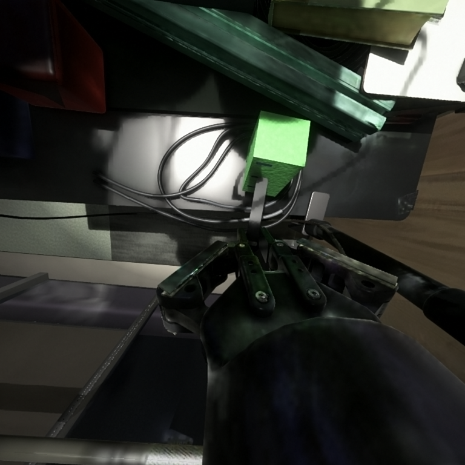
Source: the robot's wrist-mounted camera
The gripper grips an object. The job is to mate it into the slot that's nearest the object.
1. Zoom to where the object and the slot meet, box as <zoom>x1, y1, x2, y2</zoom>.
<zoom>220, 130, 320, 230</zoom>
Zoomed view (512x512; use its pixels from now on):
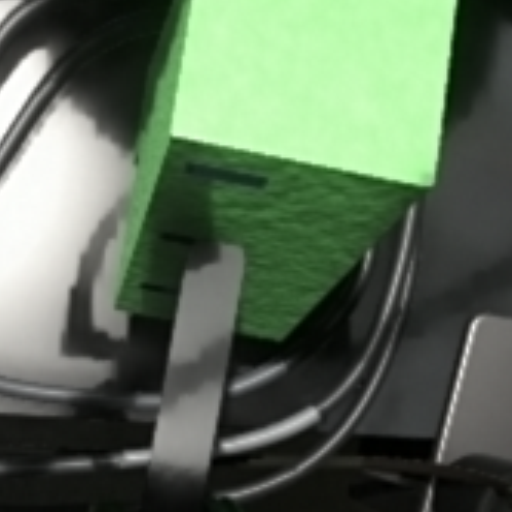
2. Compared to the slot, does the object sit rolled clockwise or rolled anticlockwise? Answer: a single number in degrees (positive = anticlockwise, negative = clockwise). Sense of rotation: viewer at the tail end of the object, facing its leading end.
6
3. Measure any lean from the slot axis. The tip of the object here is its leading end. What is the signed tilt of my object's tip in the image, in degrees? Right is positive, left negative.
2°
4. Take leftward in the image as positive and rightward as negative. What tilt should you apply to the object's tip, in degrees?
2°
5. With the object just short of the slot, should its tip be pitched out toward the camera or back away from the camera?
Back away from the camera
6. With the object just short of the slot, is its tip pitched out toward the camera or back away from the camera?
Out toward the camera
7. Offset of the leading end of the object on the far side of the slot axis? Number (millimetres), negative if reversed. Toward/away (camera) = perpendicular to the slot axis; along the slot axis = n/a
-2
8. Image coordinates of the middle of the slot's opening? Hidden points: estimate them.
[193, 242]
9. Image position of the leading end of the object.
[219, 242]
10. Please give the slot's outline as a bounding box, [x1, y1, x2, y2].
[160, 232, 227, 251]
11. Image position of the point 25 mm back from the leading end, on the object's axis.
[197, 360]
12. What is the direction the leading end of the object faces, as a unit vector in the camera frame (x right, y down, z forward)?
[0.18, -0.98, -0.04]
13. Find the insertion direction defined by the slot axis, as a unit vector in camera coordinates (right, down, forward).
[0.17, -0.98, 0.13]
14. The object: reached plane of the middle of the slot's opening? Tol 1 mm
Yes
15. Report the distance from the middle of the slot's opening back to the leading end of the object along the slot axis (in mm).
0
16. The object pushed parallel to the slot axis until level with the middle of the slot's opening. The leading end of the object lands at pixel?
[219, 240]
